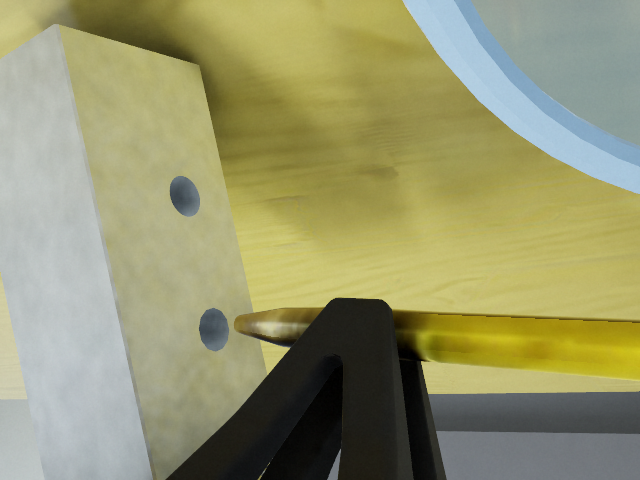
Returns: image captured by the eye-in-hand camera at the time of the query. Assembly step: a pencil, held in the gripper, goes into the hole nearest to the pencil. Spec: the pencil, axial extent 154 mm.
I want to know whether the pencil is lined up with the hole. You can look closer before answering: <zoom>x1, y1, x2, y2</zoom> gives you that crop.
<zoom>150, 240, 340, 430</zoom>
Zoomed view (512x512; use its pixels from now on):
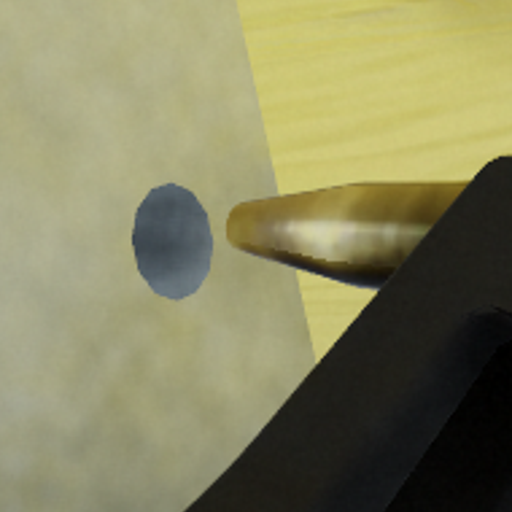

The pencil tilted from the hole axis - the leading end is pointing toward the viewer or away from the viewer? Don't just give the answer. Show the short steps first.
Leading end at (243, 226)
10 mm back along its center line: (319, 231)
If it were straight, that would be at (323, 213)
The difference has a component of 5.1 px toward the viewer
At about 6.09 px/mm, that's 5.1 / 6.09 = 0.8 mm
Its back end leans asin(0.8 / 10) = 5° that way, so its leading end points away from the viewer
Answer: Away

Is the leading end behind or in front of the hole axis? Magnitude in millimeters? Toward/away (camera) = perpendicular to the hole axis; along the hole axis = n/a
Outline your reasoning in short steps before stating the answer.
Leading end at (243, 226), hole at (173, 241)
Gap along the axis ≈ 12.7 mm
Pushed straight in, it lands at (148, 241)
Its miss has a component of 25.1 px toward the viewer
Scale that way ≈ 6.48 px/mm
Offset = 25.1 / 6.48 = 3.9 mm
Answer: In front, 3.9 mm
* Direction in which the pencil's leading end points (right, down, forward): [-0.82, 0.04, 0.57]
